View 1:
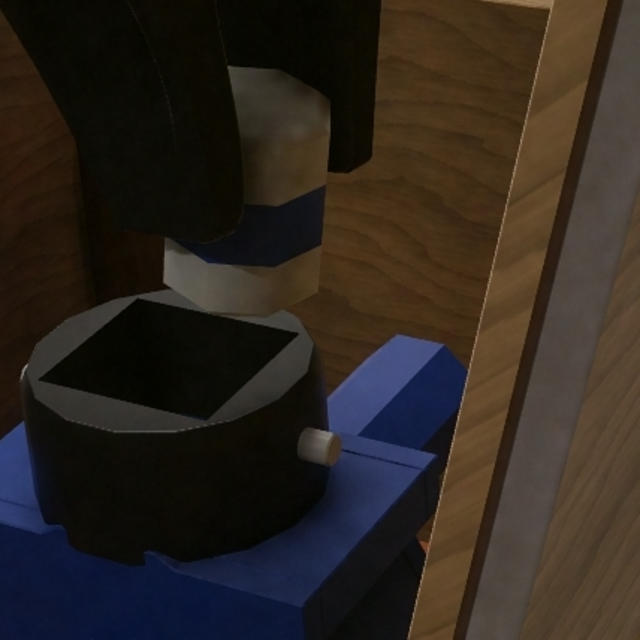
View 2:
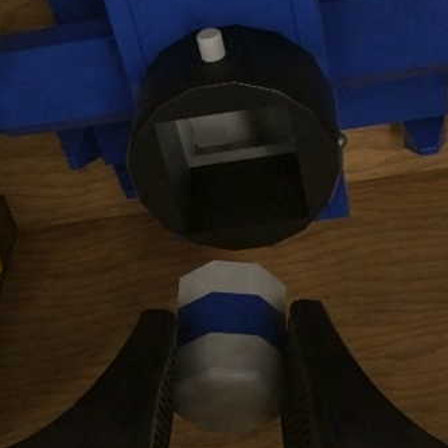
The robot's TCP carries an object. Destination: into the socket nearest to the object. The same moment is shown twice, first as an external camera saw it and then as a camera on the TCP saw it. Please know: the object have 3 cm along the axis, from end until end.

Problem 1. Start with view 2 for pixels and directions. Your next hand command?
Swing the object's tail end 9° nearer to the camera, pivoting on its leading end. Shift the object 17 mm nearer to the camera. Then slide it straight in.
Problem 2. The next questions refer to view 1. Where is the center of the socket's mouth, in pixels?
(170, 356)
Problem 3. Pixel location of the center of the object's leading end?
(241, 281)
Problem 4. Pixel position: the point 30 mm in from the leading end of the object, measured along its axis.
(251, 99)
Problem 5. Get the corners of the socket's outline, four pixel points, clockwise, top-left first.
(36, 380), (137, 297), (301, 333), (206, 421)
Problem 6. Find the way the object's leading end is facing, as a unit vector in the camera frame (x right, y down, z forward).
[-0.06, 0.82, 0.57]
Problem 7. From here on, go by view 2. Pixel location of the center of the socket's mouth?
(234, 172)
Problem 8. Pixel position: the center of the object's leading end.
(231, 287)
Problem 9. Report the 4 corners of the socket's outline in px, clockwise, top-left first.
(152, 123), (287, 103), (310, 217), (186, 235)
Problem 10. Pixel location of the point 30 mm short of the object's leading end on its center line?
(228, 409)
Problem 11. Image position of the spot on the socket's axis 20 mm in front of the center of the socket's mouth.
(232, 231)
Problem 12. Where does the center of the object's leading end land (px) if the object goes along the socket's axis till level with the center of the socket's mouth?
(233, 233)
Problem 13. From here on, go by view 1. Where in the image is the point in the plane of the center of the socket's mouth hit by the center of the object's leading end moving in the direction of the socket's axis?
(251, 389)
